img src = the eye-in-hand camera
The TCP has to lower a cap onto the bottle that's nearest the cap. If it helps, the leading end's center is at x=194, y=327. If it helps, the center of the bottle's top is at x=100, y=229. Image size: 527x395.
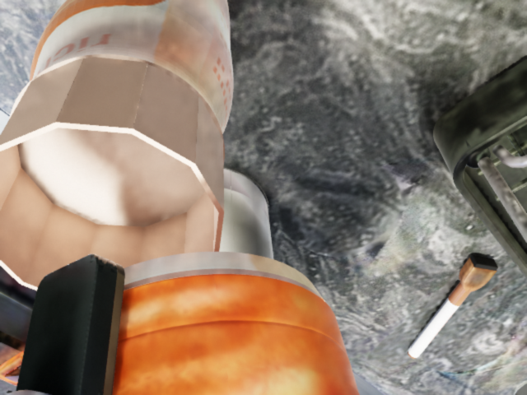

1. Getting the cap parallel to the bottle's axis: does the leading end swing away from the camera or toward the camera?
Away

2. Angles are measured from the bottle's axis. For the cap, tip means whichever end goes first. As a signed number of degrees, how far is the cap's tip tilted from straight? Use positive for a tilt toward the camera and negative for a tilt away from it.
+8°

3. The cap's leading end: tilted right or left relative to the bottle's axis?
Left

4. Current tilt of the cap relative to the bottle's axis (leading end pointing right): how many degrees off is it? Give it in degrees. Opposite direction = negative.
-8

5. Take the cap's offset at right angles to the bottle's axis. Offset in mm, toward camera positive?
-12 mm

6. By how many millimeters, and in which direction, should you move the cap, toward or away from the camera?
12 mm toward the camera

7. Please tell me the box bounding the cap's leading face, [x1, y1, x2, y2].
[57, 250, 321, 383]

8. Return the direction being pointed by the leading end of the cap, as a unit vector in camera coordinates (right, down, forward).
[-0.16, -0.74, 0.65]

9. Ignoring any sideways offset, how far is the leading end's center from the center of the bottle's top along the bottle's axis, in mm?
20 mm

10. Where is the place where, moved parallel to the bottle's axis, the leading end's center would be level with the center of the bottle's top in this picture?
x=196, y=272

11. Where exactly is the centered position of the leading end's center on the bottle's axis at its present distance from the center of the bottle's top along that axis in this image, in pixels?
x=86, y=285

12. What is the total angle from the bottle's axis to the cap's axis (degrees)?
11 degrees
